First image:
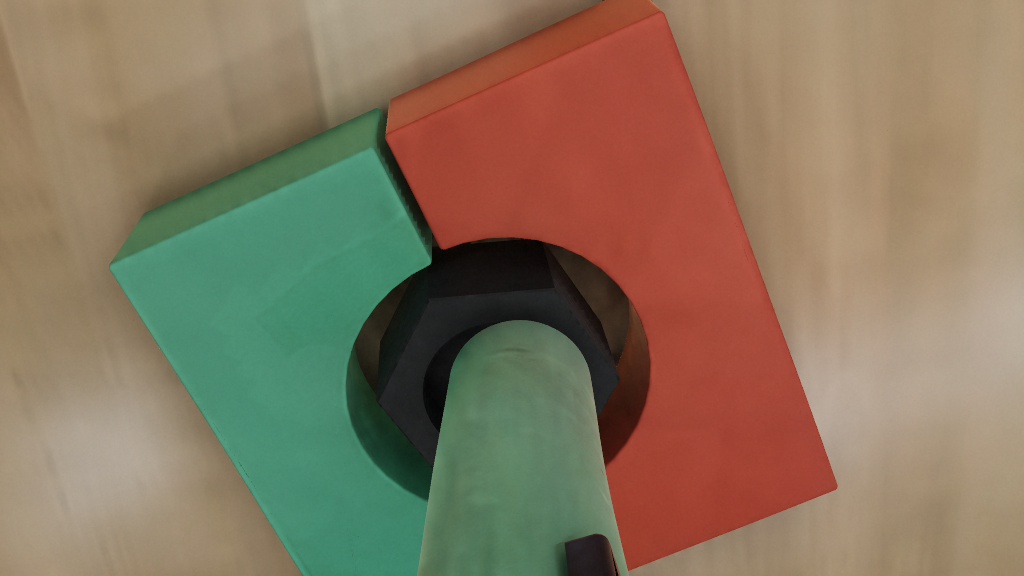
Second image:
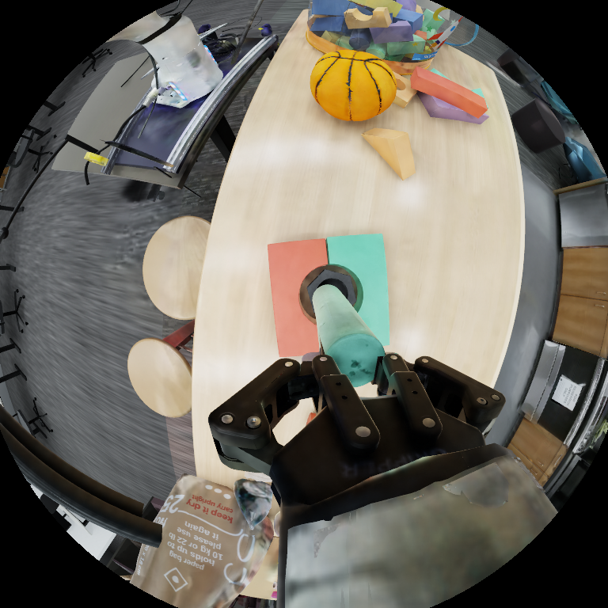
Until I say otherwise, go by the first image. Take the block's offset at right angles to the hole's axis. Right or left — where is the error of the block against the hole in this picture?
Right
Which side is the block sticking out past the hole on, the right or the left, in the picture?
right
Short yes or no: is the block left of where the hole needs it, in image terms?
No
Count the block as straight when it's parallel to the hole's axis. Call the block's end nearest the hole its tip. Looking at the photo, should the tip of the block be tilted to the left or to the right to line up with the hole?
To the left.
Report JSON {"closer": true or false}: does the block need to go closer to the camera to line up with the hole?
{"closer": false}
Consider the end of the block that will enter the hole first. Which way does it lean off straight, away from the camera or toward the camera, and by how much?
Away from the camera, 8°
